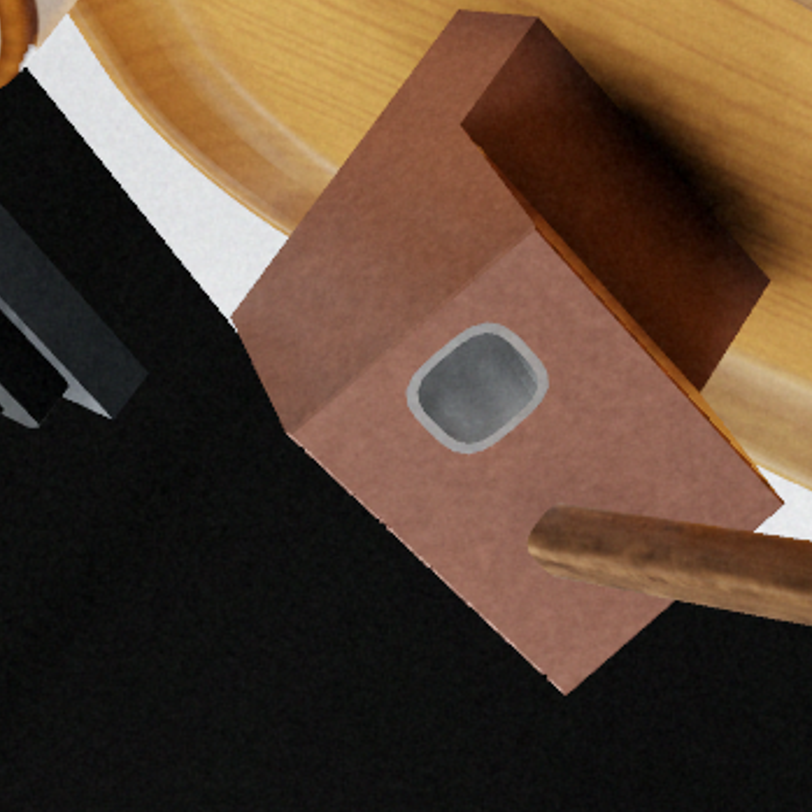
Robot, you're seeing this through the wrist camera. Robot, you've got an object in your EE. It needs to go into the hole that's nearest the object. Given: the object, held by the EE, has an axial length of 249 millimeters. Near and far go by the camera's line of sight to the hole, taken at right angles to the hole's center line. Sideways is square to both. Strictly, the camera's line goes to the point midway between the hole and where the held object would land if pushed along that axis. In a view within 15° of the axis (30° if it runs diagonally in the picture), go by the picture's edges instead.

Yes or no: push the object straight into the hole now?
No. Swing the object's back end 21 degrees to the left and 17 degrees further from the camera, pivoting on its leading end. Then slide it straight in.
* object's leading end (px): (555, 539)
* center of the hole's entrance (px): (478, 388)
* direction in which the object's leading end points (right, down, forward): [-0.59, 0.06, 0.80]
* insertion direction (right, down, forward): [-0.44, -0.37, 0.82]
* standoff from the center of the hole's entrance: 31.4 mm
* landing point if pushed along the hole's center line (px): (459, 384)
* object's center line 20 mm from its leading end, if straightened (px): (628, 657)
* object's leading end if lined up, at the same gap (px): (575, 543)
